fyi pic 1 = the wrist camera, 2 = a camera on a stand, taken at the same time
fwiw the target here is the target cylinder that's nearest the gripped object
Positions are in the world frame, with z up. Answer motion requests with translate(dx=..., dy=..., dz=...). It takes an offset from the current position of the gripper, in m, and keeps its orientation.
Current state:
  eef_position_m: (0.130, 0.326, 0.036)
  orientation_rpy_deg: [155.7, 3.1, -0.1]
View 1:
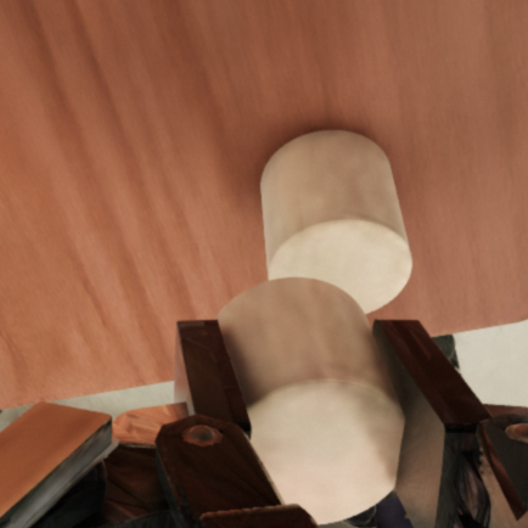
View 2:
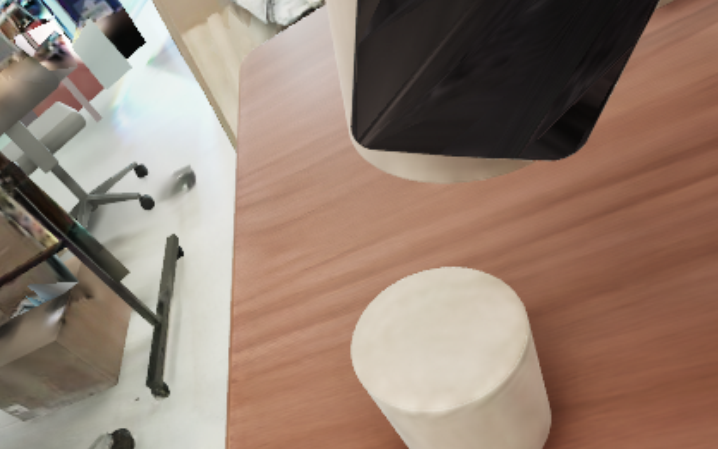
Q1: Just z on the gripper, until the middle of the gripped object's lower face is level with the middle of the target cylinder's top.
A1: translate(dx=0.000, dy=0.000, dz=-0.029)
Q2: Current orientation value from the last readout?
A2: [155.7, 3.1, -0.1]
